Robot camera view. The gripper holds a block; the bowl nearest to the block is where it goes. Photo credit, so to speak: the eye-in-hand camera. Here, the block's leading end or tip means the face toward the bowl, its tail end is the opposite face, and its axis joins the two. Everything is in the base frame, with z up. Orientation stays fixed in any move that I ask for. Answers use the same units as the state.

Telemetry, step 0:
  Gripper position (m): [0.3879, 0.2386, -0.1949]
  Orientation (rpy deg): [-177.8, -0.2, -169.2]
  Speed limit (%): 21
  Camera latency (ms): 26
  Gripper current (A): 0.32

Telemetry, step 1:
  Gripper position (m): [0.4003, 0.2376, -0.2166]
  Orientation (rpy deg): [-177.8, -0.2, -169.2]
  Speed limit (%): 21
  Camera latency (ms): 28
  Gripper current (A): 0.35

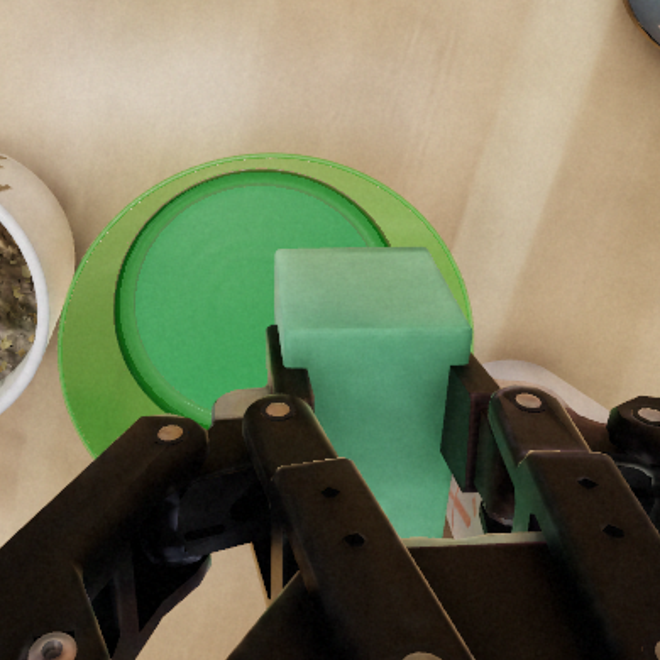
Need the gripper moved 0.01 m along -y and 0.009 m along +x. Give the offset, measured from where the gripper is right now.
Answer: [0.0090, -0.0100, 0.0000]
